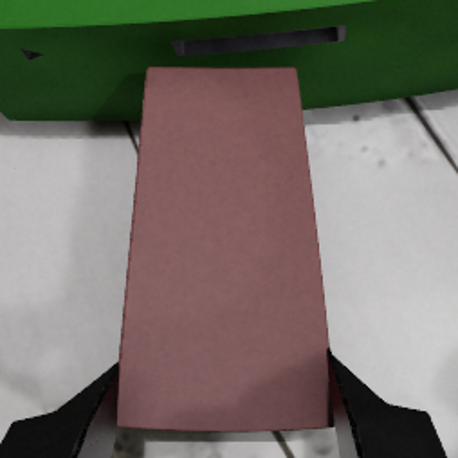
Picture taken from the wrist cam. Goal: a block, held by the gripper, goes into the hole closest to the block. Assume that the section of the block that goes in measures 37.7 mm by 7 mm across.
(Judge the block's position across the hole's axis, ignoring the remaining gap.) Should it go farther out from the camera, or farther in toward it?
Farther in toward the camera, 4.9 mm.
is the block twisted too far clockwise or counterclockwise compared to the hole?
clockwise
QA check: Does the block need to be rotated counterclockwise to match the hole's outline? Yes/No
Yes
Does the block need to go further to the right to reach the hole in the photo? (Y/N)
Y
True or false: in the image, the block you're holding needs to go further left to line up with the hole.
False
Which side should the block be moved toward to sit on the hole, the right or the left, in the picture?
right
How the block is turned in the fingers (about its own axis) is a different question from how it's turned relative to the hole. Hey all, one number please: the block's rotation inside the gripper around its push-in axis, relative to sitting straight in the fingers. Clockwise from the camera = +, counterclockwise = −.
7.4°
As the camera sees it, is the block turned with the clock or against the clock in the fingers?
with
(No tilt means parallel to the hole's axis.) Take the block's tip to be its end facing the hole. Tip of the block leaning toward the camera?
No
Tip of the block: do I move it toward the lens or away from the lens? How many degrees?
Toward the lens, 4.6°
